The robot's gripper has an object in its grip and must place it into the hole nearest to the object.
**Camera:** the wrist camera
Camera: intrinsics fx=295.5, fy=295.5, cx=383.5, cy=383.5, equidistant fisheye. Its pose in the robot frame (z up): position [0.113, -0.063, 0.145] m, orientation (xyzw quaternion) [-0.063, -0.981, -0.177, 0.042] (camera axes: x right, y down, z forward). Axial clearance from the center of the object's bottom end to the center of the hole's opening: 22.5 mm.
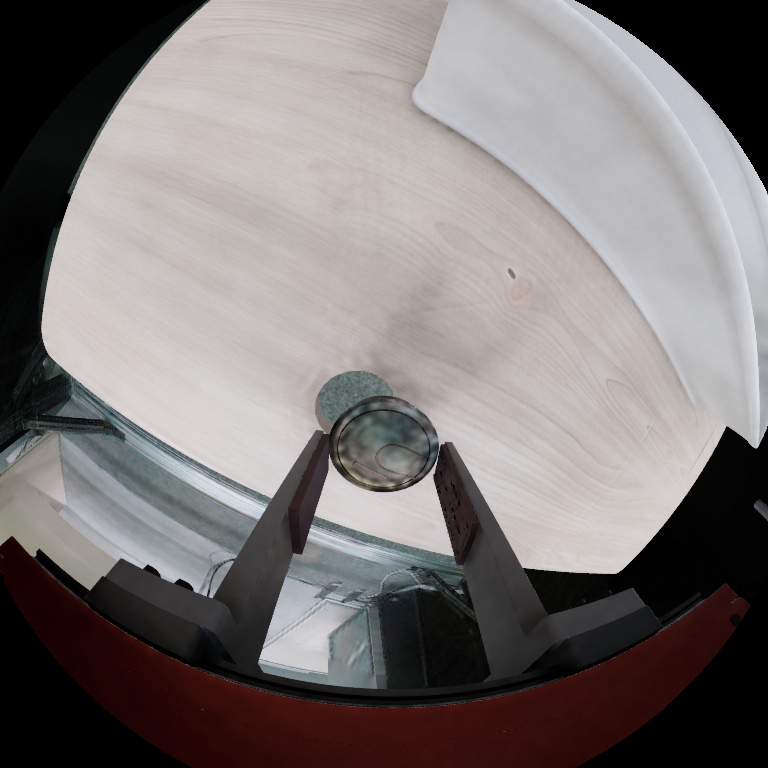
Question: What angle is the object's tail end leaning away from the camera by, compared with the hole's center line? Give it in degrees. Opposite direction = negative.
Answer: -0.9
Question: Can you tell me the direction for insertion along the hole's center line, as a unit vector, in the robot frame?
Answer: [0.00, 0.00, -1.00]
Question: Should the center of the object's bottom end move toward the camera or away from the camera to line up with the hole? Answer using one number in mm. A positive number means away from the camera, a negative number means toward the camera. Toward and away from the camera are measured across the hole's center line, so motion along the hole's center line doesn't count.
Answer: -5
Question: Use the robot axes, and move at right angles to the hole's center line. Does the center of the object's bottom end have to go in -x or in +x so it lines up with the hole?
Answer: +x
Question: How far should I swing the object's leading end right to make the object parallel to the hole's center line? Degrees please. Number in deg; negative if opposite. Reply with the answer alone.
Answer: -6.7
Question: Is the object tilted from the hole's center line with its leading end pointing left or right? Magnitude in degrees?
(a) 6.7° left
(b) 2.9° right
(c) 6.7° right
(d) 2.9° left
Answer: c
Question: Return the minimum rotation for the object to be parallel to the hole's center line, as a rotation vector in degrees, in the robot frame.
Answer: [-1, -7, 0]
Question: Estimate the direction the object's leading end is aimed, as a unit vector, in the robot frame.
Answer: [-0.12, 0.02, -0.99]
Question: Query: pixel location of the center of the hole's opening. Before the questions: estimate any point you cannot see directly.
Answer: (356, 410)
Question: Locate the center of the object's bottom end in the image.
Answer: (383, 435)
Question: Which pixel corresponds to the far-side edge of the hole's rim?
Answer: (361, 445)
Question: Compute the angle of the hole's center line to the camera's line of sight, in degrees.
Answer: 25.2°
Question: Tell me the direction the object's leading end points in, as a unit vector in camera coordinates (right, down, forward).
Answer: [0.01, -0.34, 0.94]
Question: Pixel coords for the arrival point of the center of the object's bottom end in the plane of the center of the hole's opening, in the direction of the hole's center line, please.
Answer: (379, 415)
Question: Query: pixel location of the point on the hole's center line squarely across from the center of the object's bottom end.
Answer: (357, 430)
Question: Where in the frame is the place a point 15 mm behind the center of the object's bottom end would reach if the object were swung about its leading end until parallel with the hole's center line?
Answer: (386, 453)
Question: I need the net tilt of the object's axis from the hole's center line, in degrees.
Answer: 6.8°
